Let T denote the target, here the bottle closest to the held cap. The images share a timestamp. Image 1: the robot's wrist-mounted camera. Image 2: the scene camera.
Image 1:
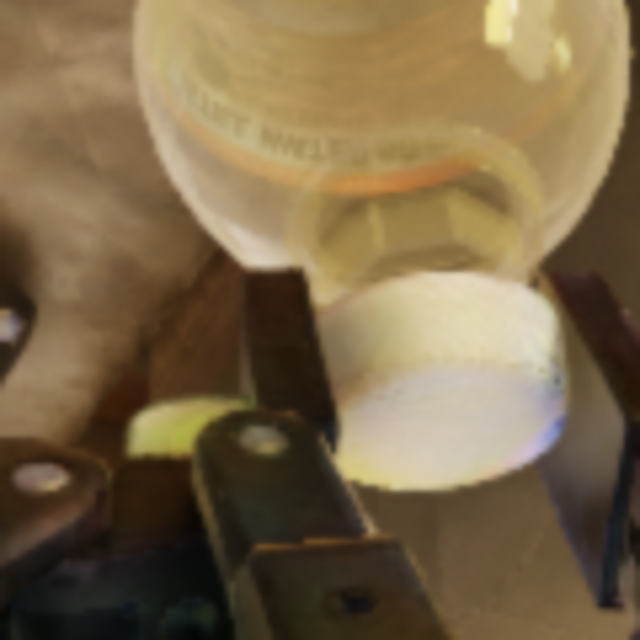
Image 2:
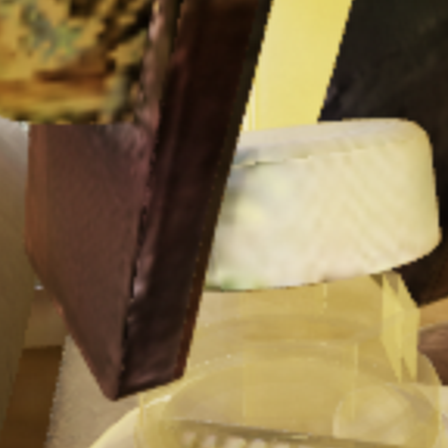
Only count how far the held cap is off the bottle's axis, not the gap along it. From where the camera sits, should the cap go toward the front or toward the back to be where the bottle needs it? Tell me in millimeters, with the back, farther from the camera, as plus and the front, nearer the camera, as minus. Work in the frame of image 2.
-1 mm

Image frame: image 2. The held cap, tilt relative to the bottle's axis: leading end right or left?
Right

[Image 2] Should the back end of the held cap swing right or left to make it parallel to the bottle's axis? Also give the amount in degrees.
6° right

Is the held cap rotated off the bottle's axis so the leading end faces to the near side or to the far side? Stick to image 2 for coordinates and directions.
Near side

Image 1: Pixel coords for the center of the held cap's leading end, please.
(429, 346)

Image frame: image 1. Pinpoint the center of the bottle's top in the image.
(429, 311)

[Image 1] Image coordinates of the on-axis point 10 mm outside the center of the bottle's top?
(440, 380)

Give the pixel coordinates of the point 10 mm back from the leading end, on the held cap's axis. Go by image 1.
(438, 426)

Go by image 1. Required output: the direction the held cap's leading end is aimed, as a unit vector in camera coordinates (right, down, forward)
[-0.02, -0.82, 0.57]

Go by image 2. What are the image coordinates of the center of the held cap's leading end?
(281, 252)

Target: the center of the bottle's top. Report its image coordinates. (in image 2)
(289, 293)

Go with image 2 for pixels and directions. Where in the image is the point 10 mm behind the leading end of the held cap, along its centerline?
(269, 146)

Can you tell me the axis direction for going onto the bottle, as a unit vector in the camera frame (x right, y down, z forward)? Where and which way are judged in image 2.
[0.02, 0.95, 0.31]

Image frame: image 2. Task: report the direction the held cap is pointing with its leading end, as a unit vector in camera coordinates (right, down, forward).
[0.12, 0.98, 0.16]

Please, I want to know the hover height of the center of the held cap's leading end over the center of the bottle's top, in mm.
4

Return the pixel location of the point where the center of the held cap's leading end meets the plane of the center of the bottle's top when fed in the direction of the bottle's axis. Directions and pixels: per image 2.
(280, 287)

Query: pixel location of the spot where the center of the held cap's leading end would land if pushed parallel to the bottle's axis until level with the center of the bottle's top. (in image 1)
(425, 321)

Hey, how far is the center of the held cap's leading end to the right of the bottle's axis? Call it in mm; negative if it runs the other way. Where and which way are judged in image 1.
-1
